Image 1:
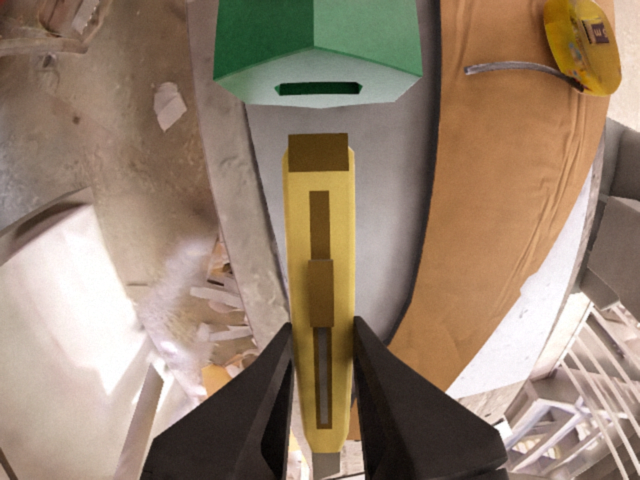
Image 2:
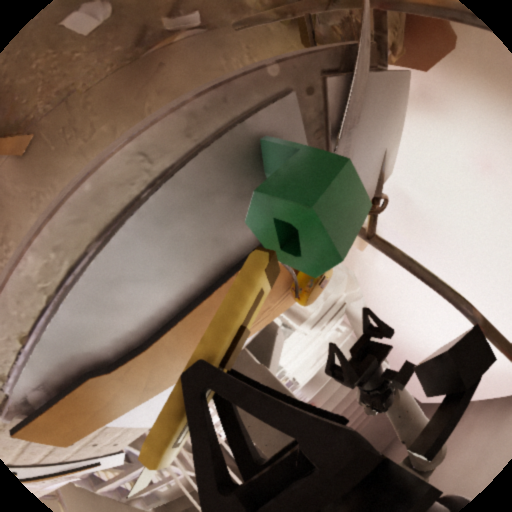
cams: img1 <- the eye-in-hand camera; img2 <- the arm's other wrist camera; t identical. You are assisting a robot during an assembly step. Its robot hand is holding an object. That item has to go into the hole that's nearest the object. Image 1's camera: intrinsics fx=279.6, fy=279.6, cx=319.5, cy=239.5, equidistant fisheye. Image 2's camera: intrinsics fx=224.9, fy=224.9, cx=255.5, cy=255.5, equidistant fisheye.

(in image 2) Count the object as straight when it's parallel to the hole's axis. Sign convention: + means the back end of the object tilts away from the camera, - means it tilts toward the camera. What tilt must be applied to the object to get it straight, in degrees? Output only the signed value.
+5
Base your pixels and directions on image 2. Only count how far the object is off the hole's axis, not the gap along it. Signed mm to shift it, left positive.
-1.5 mm
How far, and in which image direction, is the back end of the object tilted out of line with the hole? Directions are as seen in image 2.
9° to the right
